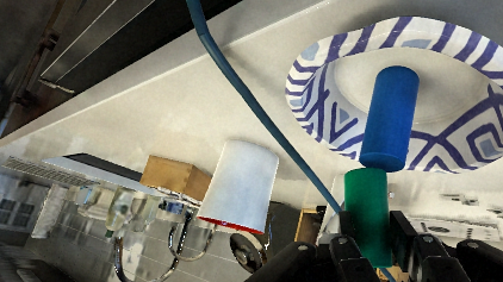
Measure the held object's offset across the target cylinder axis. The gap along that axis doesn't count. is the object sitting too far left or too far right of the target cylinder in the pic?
too far left
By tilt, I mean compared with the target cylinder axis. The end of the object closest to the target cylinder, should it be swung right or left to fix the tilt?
It should be swung right.
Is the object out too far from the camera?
Yes
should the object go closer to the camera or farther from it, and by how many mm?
closer to the camera, 8 mm
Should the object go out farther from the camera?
No
